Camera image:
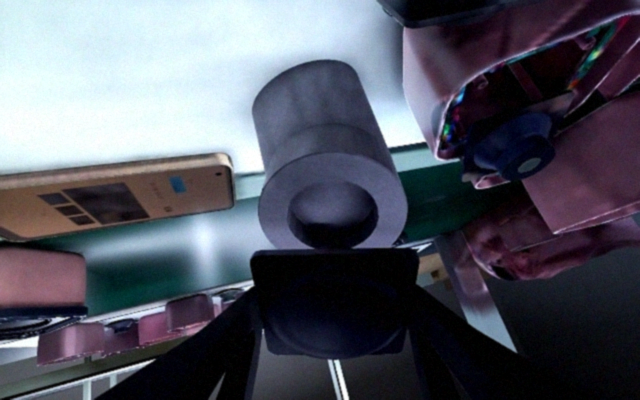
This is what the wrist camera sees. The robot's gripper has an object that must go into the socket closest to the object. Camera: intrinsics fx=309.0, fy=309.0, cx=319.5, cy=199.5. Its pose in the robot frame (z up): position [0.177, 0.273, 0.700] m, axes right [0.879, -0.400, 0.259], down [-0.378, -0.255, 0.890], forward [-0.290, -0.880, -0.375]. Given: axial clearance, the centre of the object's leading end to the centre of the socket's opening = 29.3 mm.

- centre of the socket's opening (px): (332, 218)
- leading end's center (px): (333, 270)
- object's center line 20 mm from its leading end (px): (334, 311)
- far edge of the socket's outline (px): (333, 251)
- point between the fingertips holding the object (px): (334, 298)
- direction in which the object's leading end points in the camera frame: [0.02, -0.53, 0.85]
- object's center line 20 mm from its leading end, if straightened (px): (334, 313)
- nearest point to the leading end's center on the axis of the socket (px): (333, 265)
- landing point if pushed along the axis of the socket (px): (332, 222)
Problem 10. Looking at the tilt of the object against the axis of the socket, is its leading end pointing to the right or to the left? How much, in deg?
0 degrees
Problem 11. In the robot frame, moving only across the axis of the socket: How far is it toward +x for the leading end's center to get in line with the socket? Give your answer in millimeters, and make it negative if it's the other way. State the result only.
1
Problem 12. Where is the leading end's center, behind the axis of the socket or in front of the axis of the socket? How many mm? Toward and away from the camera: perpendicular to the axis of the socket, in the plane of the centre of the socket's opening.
behind, 3 mm
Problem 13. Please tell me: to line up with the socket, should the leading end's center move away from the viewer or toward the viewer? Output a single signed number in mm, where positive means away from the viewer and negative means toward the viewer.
-3
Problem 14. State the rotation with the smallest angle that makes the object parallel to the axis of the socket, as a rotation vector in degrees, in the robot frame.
[4, -1, 1]
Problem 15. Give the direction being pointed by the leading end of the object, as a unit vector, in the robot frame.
[-0.03, -0.62, -0.79]
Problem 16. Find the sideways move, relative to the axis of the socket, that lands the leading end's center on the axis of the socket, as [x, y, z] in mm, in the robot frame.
[1.3, 2.0, -1.4]
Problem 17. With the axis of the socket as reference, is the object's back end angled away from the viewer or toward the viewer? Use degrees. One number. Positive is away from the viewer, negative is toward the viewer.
-4
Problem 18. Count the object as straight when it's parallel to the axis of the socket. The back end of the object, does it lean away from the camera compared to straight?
No
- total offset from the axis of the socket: 3 mm
